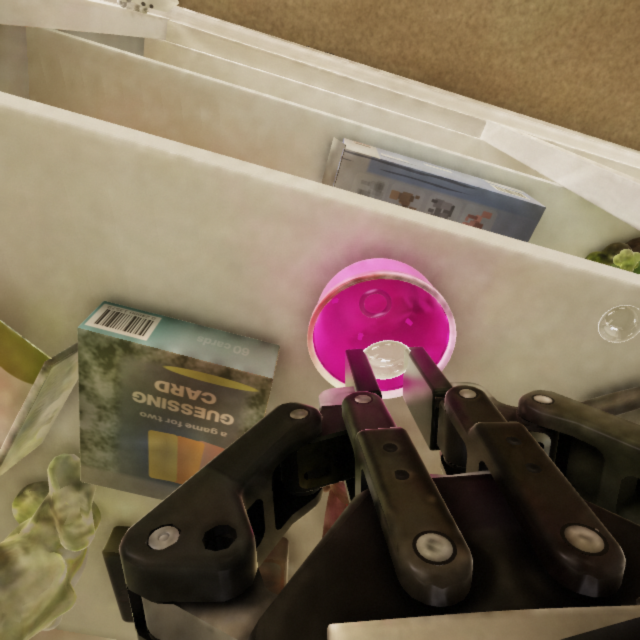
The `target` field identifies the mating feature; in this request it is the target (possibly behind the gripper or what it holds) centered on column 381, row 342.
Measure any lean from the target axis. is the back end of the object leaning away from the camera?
yes
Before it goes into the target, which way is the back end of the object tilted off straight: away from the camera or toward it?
The back end is tilted 18° away from the camera.
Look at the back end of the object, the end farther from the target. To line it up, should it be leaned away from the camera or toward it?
Toward it
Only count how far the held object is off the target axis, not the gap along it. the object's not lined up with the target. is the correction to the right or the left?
to the left
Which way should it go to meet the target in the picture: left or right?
Left
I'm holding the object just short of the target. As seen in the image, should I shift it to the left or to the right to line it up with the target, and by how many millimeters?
To the left, 1 mm
